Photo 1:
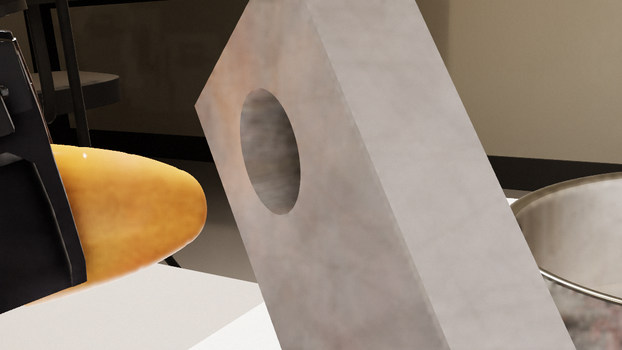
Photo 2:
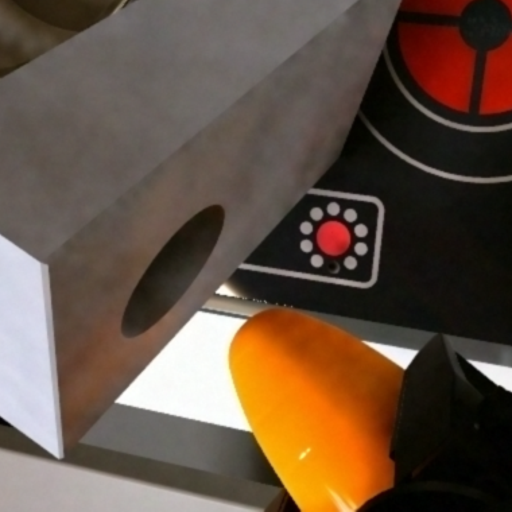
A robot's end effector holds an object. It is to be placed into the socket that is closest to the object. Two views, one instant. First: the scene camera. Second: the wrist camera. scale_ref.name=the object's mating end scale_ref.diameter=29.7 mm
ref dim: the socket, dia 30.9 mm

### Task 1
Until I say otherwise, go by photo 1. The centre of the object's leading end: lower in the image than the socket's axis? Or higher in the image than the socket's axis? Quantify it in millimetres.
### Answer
9.0 mm lower
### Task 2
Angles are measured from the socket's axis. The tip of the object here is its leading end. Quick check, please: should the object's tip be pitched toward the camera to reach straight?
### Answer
No
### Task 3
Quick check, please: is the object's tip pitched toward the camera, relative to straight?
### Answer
Yes
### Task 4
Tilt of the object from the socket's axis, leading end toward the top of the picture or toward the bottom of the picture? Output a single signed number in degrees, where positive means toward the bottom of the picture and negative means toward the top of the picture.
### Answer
7
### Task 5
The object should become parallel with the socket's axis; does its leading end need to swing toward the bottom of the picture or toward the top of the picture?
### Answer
up
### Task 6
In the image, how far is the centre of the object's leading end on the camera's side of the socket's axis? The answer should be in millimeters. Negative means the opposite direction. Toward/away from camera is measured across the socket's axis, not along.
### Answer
-9.6
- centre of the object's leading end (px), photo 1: [205, 204]
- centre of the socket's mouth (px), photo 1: [268, 152]
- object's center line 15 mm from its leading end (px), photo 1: [142, 211]
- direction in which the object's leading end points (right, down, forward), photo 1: [0.94, -0.09, 0.33]
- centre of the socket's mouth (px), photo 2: [176, 271]
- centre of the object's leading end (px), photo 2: [244, 323]
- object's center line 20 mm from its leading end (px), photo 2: [311, 391]
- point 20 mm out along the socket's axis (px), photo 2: [259, 328]
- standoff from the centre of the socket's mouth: 14.9 mm
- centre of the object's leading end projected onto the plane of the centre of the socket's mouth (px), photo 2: [187, 284]
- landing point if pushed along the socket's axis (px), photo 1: [260, 191]
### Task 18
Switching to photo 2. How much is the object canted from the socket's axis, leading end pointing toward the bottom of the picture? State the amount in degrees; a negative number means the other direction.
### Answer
-11
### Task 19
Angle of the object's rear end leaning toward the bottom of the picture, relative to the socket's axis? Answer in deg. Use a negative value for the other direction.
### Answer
11
